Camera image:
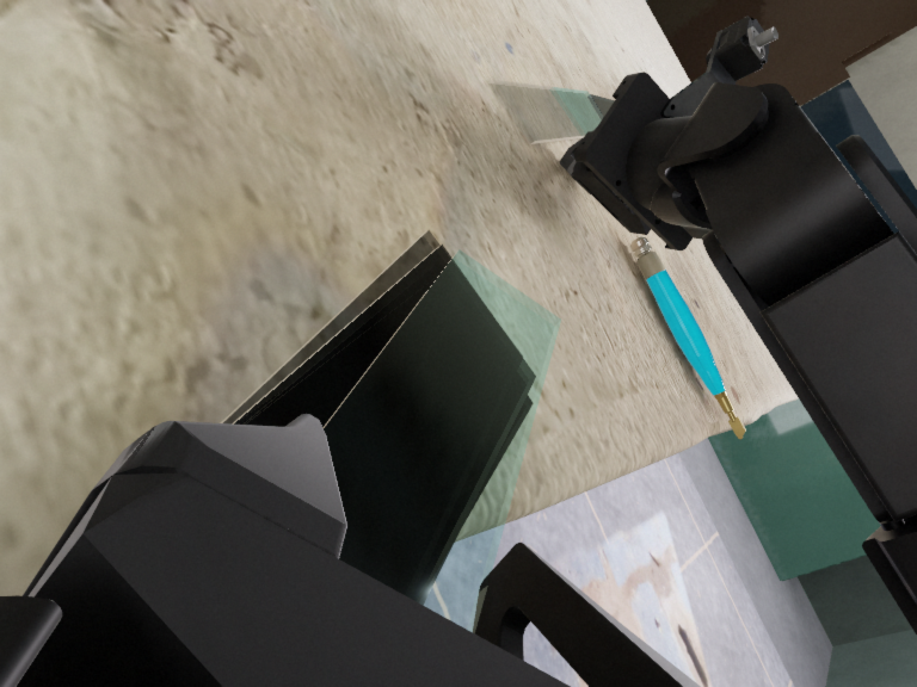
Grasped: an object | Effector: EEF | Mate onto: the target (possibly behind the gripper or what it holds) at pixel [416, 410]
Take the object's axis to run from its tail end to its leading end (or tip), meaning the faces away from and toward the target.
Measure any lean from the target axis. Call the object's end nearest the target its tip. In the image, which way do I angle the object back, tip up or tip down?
Tip up
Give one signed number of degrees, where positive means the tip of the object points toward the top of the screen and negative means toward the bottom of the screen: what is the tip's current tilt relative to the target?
-14.4
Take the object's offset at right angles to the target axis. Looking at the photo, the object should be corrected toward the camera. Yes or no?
Yes
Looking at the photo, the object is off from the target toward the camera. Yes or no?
No
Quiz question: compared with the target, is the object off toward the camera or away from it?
Away from it
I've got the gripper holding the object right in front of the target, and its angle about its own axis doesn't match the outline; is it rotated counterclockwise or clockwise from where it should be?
It's rotated 3.8° counterclockwise from where it should be.
